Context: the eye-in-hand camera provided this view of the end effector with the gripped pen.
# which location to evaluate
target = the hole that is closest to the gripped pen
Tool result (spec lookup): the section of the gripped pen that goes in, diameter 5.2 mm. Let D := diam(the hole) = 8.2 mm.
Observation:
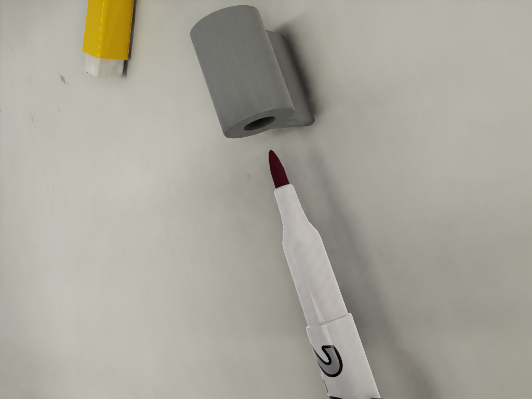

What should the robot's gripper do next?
Move the gripped pen 0.0053 m further from the camera. Then push it straight in.

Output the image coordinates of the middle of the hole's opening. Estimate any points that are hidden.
(259, 123)

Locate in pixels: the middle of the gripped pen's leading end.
(270, 150)

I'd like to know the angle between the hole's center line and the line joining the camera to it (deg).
75 degrees

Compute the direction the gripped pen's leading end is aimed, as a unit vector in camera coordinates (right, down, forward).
[-0.31, -0.94, 0.14]

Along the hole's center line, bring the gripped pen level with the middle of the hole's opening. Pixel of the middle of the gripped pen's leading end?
(258, 117)
